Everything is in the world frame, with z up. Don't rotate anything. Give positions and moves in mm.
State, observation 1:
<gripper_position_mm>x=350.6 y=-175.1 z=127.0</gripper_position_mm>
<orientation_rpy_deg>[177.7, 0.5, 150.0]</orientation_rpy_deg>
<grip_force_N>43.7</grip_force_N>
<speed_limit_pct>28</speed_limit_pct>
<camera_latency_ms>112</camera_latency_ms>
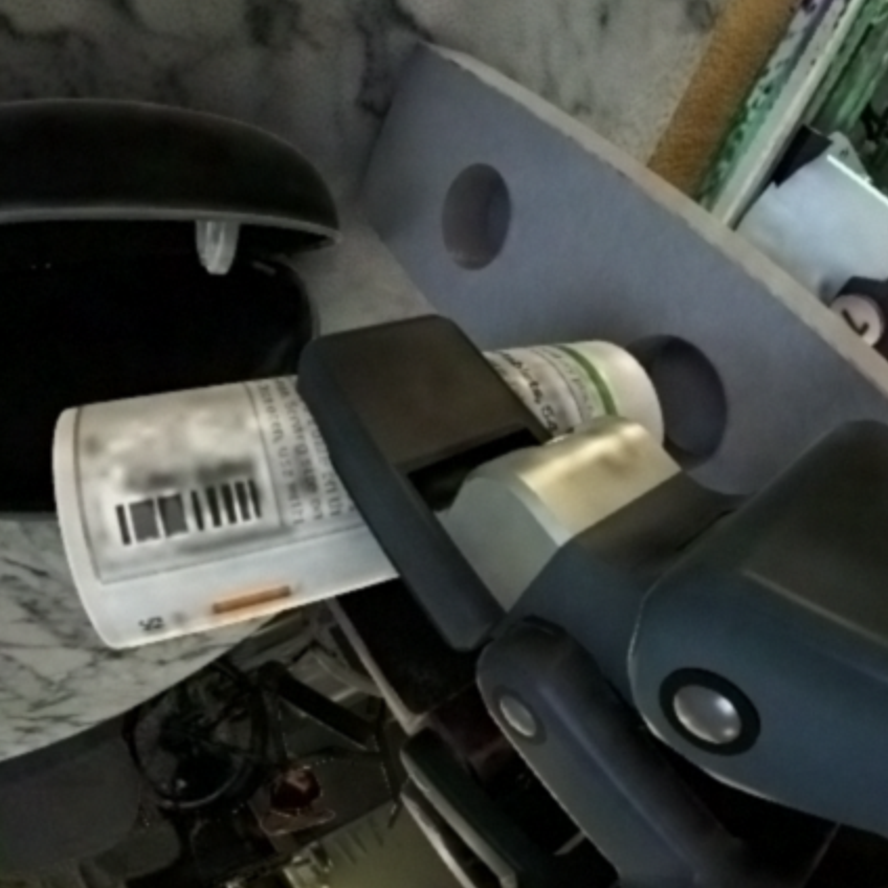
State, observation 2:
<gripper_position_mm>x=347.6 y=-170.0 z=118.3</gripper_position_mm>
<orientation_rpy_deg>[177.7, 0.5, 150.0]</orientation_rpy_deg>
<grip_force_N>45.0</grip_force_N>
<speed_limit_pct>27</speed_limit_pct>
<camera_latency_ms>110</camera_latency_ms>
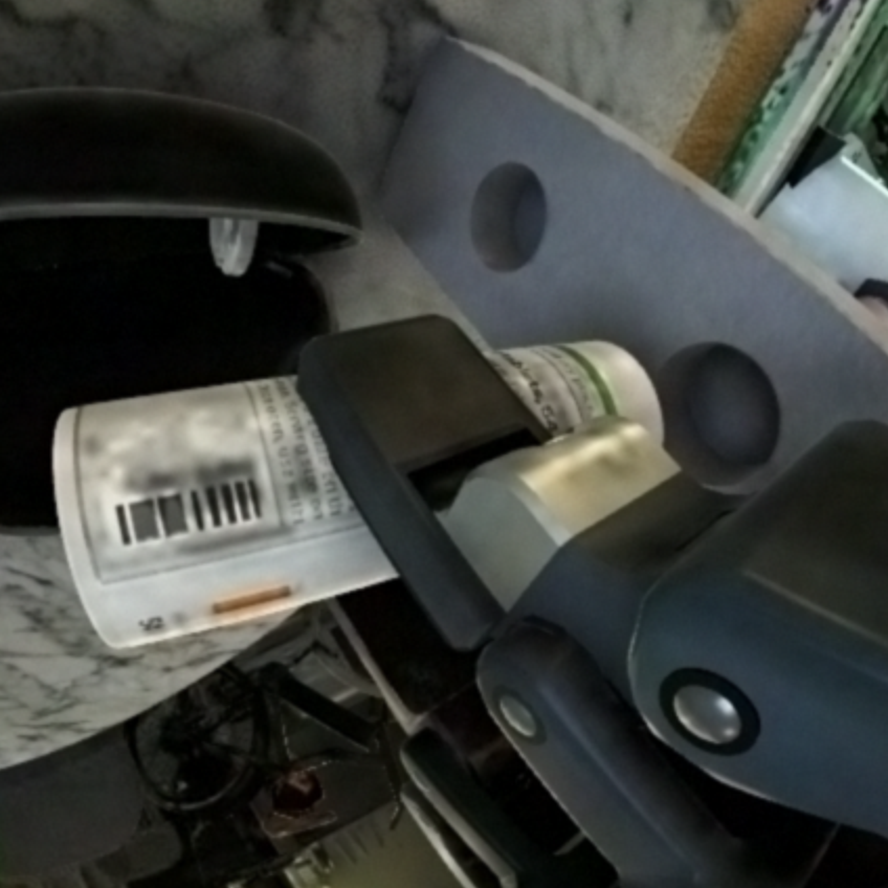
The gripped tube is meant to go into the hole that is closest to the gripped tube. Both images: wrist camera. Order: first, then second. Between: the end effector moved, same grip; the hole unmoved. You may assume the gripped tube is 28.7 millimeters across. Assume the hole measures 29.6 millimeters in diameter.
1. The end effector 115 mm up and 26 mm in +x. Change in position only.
x=26.0 y=0.0 z=115.0

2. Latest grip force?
45.0 N

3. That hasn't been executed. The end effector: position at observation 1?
x=350.6 y=-175.1 z=127.0
